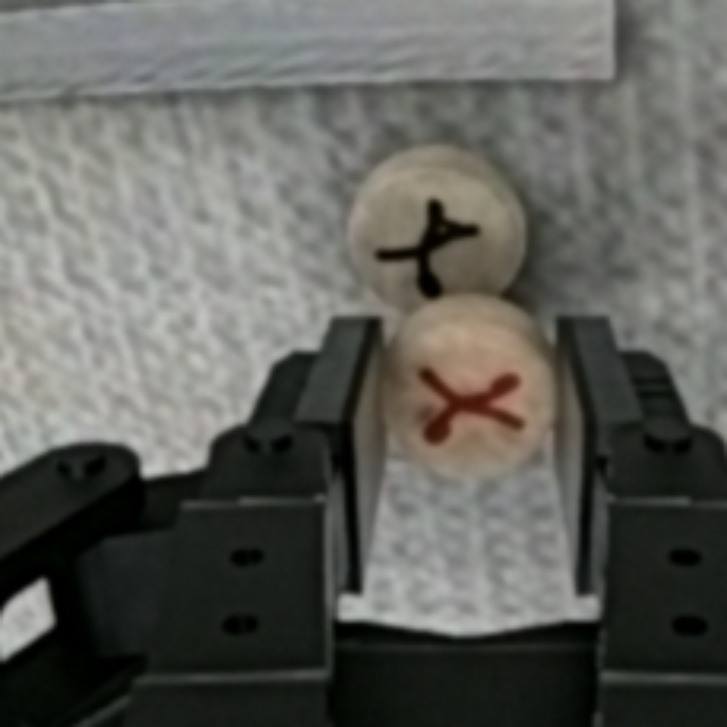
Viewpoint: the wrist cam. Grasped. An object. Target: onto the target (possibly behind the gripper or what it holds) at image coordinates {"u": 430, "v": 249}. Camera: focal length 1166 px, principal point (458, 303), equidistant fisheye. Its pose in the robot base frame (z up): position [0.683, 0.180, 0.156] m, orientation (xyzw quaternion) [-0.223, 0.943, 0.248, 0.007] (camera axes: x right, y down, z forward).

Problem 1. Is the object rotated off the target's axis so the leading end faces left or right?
Left
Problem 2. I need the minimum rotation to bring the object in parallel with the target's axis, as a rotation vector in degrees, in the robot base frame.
[-7, 4, 0]
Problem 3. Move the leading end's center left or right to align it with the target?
Left
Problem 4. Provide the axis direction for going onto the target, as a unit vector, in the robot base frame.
[0.00, 0.00, -1.00]
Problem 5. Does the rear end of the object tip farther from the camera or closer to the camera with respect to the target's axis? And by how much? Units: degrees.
6° closer
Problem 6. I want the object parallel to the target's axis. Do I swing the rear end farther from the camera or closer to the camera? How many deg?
6° farther
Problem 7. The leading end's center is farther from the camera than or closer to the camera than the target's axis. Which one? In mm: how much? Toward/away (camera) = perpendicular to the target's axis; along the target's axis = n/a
14.0 mm farther
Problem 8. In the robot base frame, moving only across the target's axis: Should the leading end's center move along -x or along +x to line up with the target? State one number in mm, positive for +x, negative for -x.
12.2
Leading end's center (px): (469, 368)
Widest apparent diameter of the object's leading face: 168 px
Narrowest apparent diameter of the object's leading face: 150 px
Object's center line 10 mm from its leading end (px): (469, 401)
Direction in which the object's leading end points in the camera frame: [0.01, -0.39, 0.92]
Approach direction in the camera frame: [0.12, -0.46, 0.88]
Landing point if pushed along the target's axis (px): (473, 351)
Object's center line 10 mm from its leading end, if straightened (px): (461, 406)
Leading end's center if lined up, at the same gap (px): (425, 264)
